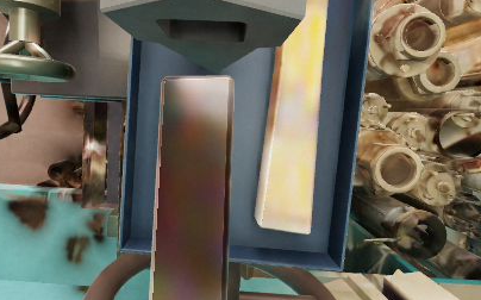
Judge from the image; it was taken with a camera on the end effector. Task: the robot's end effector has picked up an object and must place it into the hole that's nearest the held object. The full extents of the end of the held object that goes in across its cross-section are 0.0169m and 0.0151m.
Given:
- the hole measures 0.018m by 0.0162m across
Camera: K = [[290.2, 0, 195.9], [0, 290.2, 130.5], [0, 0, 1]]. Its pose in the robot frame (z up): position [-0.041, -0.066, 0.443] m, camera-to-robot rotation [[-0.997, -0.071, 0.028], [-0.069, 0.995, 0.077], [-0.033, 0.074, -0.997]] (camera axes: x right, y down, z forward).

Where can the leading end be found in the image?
(200, 81)

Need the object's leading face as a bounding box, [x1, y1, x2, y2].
[160, 73, 234, 89]

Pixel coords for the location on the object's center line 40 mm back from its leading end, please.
(192, 245)

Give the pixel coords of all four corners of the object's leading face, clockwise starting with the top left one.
(160, 73), (234, 74), (234, 89), (174, 87)

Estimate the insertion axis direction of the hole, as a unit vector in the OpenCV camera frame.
[0.07, -0.99, -0.08]

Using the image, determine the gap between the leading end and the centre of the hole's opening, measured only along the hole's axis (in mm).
9.8 mm

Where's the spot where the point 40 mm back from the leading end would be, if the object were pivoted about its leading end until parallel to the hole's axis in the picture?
(190, 236)

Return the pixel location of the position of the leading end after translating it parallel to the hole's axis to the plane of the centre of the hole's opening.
(203, 41)

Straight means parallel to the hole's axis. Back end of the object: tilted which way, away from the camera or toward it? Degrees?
Toward the camera, 8°

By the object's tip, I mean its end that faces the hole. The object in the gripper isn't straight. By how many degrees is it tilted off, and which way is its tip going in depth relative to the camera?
8°, tip away from the camera

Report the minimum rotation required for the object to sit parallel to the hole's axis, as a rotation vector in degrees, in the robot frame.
[-8, 0, -1]

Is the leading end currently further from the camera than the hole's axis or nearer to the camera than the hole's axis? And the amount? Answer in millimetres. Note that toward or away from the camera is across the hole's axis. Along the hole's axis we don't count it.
further, 9.1 mm

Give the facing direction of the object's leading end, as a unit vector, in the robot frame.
[0.02, -0.99, -0.14]

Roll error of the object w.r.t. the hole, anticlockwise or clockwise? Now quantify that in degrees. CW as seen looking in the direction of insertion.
anticlockwise, 2°

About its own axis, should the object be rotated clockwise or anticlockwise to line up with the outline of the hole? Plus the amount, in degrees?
clockwise, 2°

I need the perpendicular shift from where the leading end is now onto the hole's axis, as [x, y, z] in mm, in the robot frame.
[0.0, 0.0, 9.1]

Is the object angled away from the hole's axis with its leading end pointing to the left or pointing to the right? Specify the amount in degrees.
left, 1°

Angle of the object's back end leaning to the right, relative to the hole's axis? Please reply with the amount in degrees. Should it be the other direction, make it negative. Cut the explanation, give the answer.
1

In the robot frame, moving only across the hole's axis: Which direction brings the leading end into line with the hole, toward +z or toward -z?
+z
